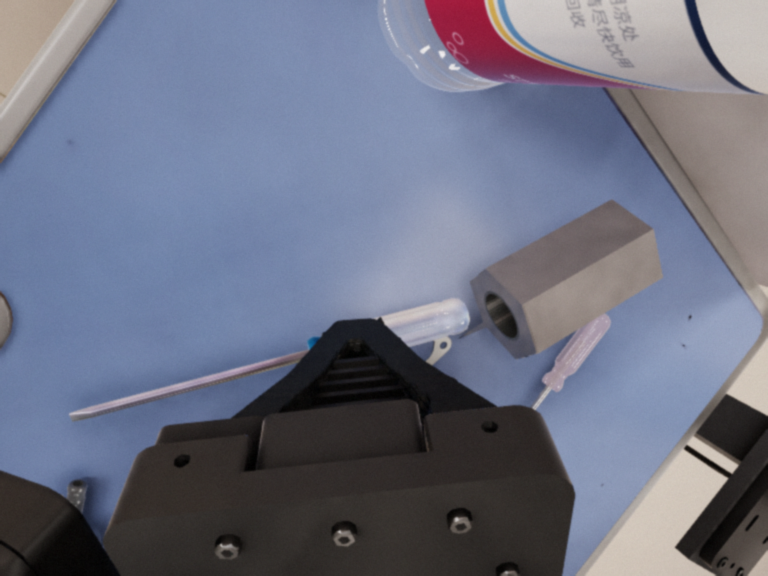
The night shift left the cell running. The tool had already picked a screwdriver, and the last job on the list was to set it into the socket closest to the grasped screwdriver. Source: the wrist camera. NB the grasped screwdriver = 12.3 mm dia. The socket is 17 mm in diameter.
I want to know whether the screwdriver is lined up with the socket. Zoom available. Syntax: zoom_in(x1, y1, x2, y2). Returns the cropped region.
zoom_in(320, 210, 530, 420)
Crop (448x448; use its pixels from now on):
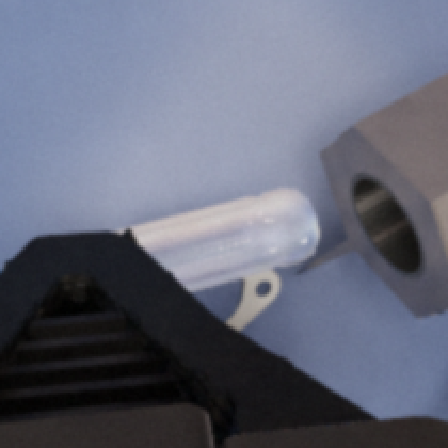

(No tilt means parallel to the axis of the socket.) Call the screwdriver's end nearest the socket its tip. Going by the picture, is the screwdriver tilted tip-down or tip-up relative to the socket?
tip-down

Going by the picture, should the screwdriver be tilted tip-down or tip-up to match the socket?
tip-up

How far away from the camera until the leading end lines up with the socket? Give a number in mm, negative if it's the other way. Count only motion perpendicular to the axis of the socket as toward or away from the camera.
-3.8
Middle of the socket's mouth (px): (386, 226)
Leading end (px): (312, 219)
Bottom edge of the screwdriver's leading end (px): (321, 248)
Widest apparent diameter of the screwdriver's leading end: 62 px
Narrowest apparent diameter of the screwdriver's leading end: 21 px
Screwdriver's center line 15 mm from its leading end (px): (226, 242)
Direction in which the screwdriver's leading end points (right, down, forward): [0.95, -0.23, 0.22]
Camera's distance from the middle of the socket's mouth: 19.3 cm
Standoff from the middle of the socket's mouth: 8.9 mm
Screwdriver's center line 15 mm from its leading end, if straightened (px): (235, 263)
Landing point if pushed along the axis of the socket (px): (356, 194)
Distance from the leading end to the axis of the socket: 7.8 mm
